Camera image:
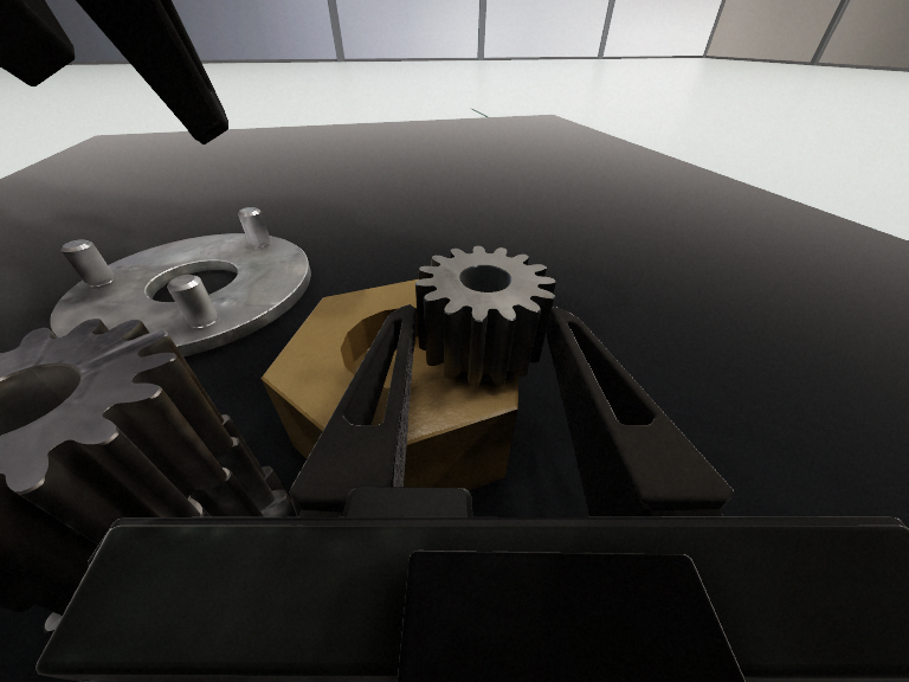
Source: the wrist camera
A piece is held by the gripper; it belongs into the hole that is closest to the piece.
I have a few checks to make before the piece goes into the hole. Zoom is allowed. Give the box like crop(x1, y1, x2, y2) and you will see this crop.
crop(210, 110, 750, 650)
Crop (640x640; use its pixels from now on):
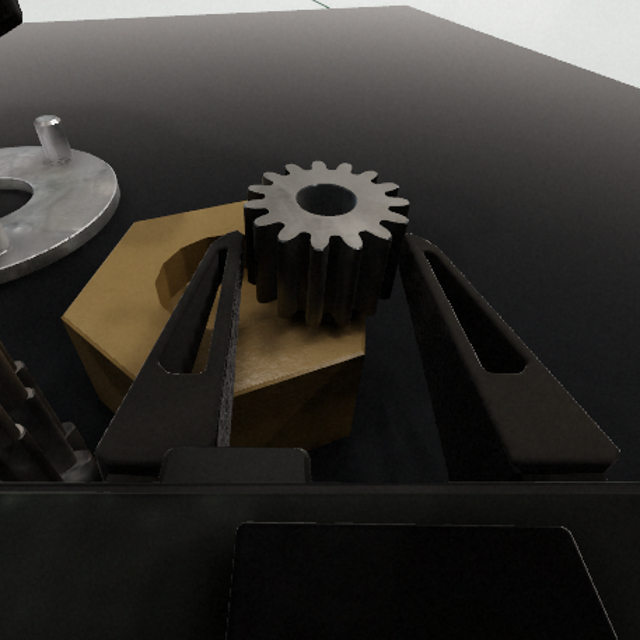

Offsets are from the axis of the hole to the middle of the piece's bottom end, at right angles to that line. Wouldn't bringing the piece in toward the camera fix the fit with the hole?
No

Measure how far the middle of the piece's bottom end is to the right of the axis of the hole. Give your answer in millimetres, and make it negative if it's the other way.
27.1

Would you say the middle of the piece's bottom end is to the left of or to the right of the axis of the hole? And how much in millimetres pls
27.1 mm right
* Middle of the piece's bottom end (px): (320, 274)
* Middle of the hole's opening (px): (229, 275)
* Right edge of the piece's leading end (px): (391, 273)
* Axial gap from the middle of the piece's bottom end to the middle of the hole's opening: 4.7 mm
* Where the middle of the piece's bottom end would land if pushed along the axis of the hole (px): (319, 286)
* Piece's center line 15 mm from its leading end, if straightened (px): (322, 231)
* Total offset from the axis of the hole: 27.8 mm
